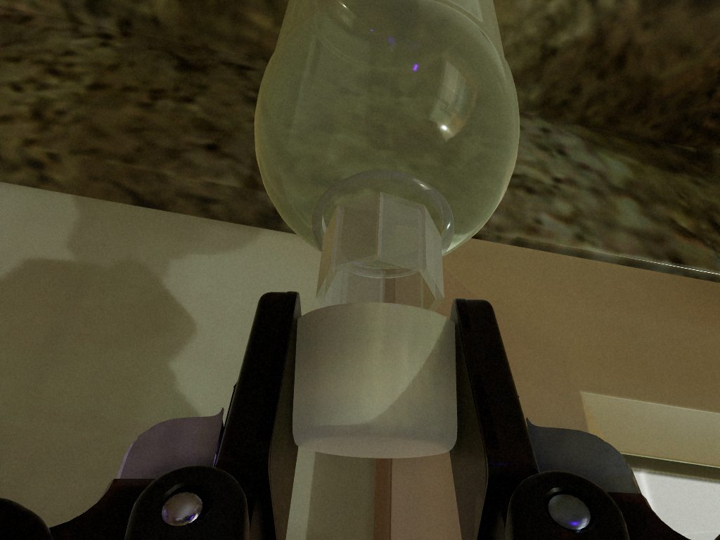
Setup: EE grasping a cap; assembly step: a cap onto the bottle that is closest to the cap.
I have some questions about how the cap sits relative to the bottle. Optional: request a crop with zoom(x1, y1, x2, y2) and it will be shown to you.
zoom(200, 200, 540, 540)
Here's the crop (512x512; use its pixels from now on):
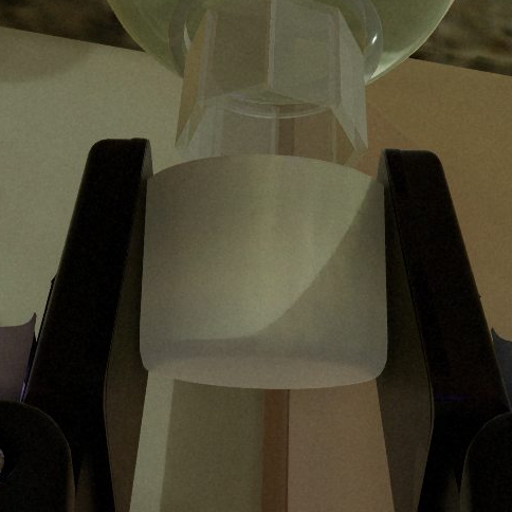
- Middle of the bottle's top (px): (270, 148)
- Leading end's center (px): (265, 198)
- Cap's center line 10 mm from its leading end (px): (263, 285)
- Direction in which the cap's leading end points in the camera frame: [0.04, -0.91, 0.41]
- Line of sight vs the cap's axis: 71°
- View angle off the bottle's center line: 50°
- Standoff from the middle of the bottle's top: 7.4 mm
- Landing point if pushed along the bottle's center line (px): (267, 147)

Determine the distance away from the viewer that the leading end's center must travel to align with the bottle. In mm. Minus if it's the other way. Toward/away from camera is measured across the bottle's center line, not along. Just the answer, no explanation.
+0.1

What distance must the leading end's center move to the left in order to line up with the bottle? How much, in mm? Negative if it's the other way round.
-0.4

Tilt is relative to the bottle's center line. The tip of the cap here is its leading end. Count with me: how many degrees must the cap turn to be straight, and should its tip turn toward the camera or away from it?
18 degrees, away from the camera.
